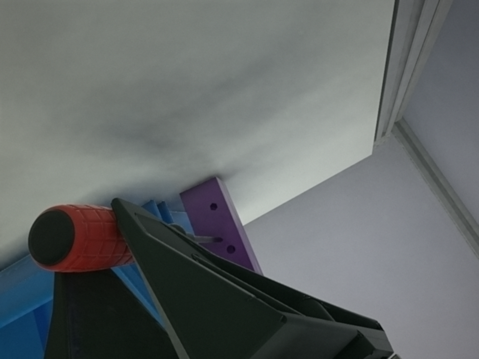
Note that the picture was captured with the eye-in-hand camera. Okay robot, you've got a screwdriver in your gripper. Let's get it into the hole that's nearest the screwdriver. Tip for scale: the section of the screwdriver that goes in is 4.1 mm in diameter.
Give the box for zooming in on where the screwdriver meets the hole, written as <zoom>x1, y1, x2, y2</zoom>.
<zoom>190, 160, 290, 260</zoom>
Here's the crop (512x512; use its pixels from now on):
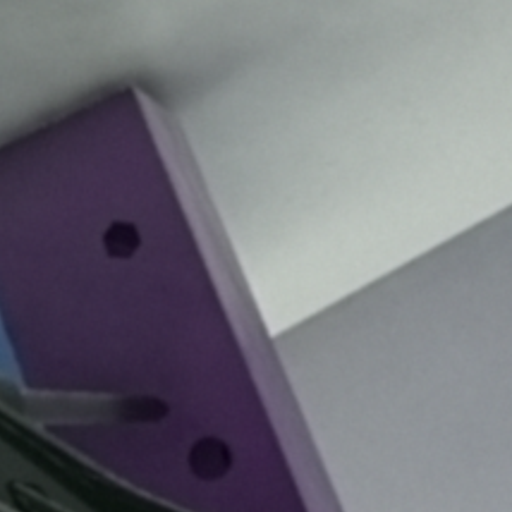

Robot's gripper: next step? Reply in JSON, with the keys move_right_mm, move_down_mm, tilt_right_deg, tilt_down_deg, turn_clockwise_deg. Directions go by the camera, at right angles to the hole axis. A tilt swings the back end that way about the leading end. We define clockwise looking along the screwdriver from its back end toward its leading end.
{"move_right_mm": 6.7, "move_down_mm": 7.6, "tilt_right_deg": 5, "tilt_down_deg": 1, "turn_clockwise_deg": 0}

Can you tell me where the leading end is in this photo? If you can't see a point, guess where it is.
(165, 409)

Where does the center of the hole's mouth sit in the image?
(209, 458)

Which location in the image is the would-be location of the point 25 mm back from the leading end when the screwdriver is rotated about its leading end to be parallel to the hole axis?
(124, 412)

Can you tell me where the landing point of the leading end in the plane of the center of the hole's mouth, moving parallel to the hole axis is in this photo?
(168, 409)
